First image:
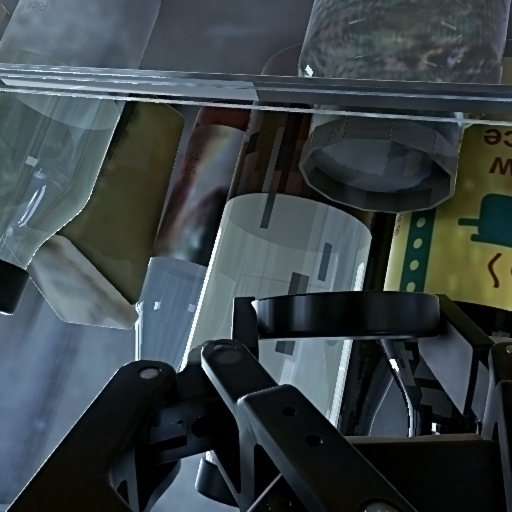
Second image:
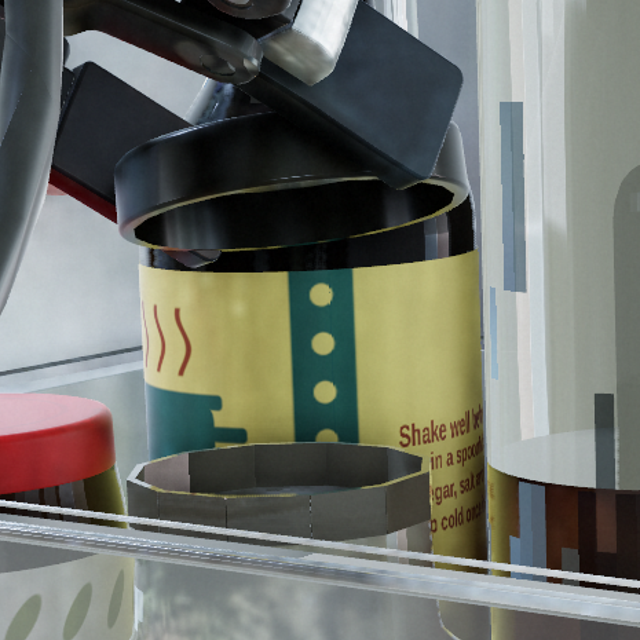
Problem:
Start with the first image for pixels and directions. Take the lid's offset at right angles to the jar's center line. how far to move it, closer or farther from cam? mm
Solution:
closer, 2.8 mm
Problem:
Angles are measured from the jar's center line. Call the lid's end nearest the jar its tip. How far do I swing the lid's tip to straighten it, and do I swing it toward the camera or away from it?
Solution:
8°, away from the camera
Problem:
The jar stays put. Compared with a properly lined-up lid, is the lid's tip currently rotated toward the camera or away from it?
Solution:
The tip is rotated 8° toward the camera.
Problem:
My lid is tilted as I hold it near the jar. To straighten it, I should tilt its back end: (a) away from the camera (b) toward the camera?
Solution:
b
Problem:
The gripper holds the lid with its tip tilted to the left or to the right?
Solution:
The tip is tilted to the left.
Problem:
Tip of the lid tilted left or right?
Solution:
Left
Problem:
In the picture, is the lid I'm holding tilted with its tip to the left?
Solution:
Yes
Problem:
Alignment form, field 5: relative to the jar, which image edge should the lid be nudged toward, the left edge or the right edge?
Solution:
Right edge
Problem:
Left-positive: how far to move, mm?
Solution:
-2.4 mm
